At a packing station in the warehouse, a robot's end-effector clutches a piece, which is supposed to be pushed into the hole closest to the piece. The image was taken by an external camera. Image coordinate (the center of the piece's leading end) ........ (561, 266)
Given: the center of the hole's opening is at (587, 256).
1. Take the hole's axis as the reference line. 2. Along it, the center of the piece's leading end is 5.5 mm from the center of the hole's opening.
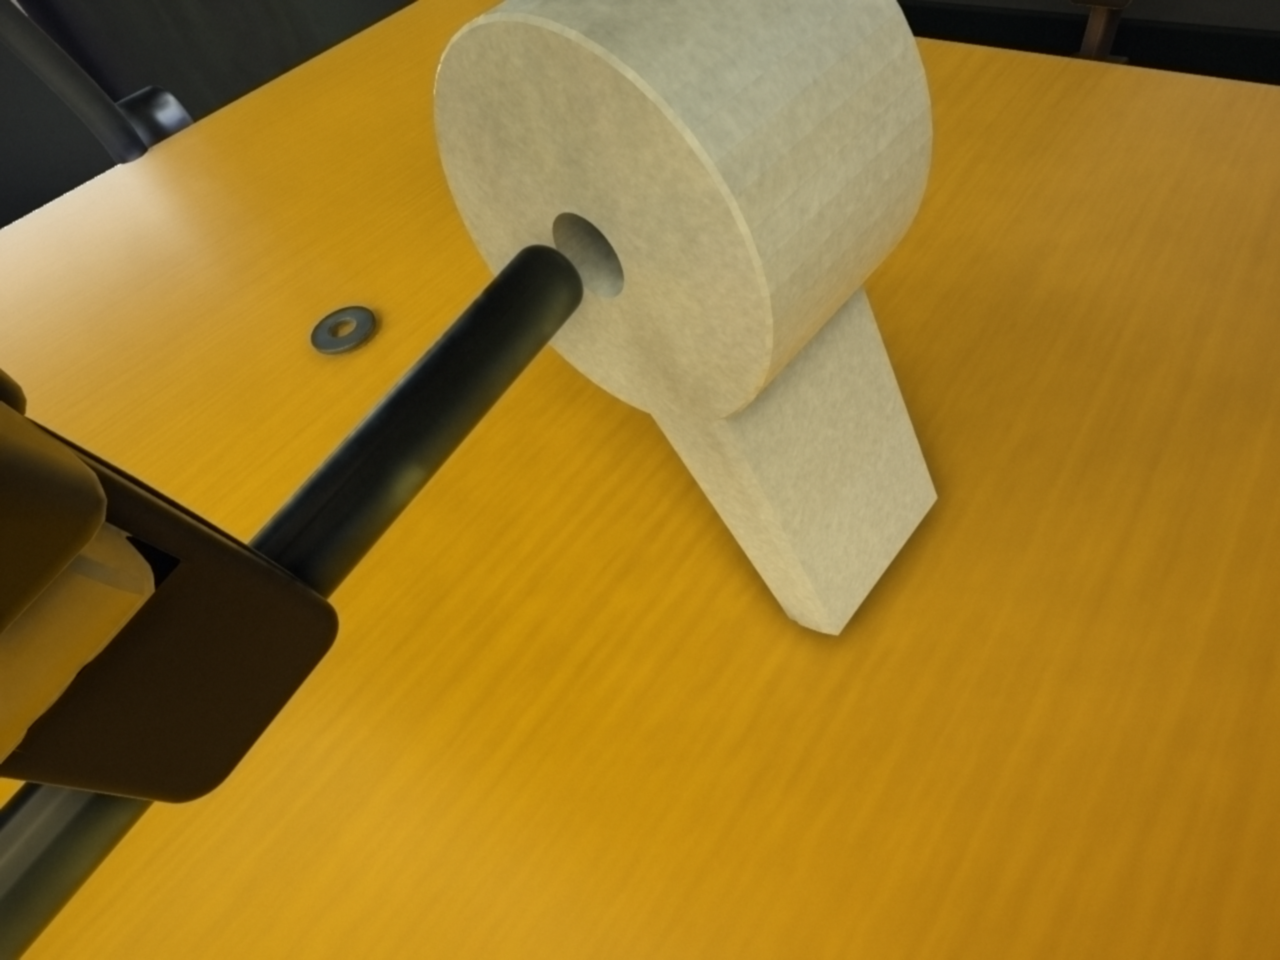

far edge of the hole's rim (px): (569, 271)
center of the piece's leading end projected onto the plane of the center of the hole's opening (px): (590, 242)
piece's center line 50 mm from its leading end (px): (281, 579)
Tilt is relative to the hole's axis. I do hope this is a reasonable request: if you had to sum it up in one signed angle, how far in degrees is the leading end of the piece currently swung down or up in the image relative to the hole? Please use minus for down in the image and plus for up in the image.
+8°
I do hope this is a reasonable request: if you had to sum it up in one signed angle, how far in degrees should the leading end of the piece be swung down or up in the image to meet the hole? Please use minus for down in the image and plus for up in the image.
-8°
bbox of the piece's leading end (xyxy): [532, 236, 590, 293]
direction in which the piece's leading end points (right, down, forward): [0.56, -0.76, 0.33]
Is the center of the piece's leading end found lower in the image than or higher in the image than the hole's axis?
higher
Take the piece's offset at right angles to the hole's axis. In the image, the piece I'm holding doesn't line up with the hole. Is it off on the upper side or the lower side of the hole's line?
upper
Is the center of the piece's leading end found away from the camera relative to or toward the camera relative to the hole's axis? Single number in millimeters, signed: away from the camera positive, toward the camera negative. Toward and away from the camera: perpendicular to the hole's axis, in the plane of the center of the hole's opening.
-2.6
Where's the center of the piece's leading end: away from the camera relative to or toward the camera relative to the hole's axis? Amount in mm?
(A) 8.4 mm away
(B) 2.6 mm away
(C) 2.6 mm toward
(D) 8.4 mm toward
C
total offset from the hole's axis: 2.9 mm
